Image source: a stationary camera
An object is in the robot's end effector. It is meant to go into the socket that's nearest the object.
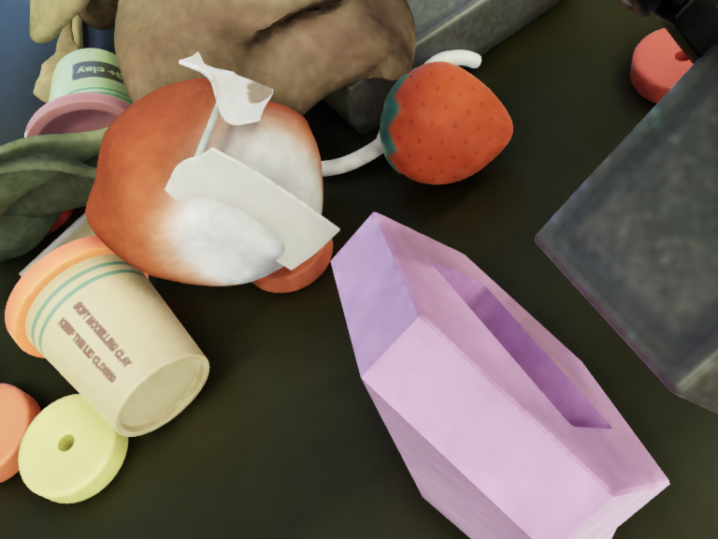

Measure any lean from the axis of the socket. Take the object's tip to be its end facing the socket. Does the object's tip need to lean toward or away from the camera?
It needs to lean toward the camera.
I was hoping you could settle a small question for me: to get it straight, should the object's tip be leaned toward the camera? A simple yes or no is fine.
Yes
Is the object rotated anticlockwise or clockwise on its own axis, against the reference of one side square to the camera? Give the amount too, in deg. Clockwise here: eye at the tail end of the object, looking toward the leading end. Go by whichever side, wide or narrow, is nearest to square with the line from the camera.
29° clockwise
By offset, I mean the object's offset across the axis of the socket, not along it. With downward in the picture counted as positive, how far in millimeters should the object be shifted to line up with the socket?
-13 mm
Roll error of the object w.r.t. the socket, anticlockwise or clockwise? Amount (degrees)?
13° clockwise
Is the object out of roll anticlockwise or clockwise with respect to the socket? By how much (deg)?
13° clockwise
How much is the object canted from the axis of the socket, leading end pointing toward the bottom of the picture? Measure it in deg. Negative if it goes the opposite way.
+1
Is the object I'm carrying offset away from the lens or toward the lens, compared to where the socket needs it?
It's offset toward the lens.
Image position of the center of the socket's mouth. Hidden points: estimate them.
(520, 343)
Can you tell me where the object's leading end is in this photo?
(624, 326)
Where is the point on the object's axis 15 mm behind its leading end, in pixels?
(675, 277)
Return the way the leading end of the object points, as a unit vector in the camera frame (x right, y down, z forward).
[-0.60, 0.73, 0.33]
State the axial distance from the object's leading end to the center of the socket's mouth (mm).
21
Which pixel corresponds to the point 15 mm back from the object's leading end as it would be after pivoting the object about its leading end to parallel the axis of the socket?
(676, 278)
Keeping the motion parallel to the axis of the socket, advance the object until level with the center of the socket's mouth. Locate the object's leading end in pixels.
(555, 391)
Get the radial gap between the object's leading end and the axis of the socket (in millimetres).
17
